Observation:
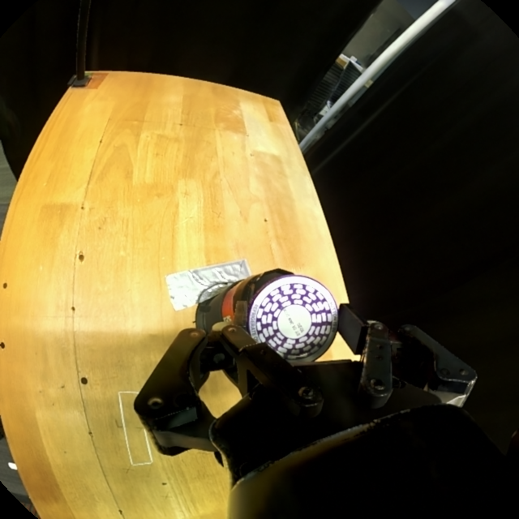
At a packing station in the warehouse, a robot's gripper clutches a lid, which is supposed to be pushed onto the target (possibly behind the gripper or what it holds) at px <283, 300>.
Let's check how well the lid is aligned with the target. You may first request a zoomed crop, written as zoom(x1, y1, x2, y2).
zoom(160, 240, 370, 450)
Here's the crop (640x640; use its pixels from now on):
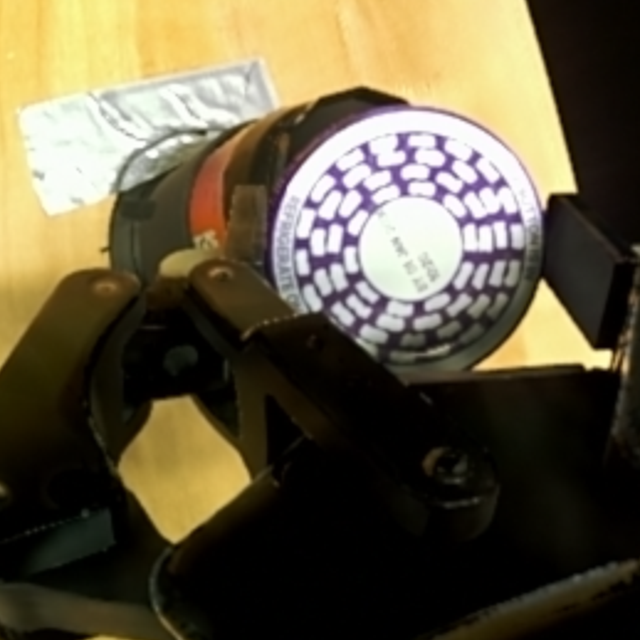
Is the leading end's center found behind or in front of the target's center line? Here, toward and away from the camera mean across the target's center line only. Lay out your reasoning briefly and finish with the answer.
Leading end at [405, 245], target at [377, 183]
Gap along the axis ≈ 32.4 mm
Pushed straight on, it lands at [340, 262]
Its miss has a component of 60.6 px toward the viewer
Scale that way ≈ 3.02 px/mm
Offset = 60.6 / 3.02 = 20.1 mm
So: In front
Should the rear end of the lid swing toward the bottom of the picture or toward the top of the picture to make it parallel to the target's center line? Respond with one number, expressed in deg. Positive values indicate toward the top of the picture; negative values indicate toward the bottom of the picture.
6
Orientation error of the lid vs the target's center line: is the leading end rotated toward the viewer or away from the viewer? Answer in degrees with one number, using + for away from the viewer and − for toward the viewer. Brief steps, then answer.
Leading end at [405, 245]
10 mm back along its center line: [413, 250]
If it were straight, that would be at [429, 239]
The difference has a component of 15.6 px toward the viewer
At about 3.64 px/mm, that's 15.6 / 3.64 = 4.3 mm
Its rear end leans asin(4.3 / 10) = 25° that way, so its leading end points away from the viewer
So: 25
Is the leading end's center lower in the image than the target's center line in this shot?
Yes
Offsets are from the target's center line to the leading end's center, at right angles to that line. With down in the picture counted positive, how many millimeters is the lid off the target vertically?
18.0 mm
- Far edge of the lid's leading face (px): [533, 205]
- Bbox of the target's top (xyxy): [283, 85, 459, 285]
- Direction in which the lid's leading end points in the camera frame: [-0.06, 0.15, 0.99]
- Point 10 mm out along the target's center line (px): [396, 175]
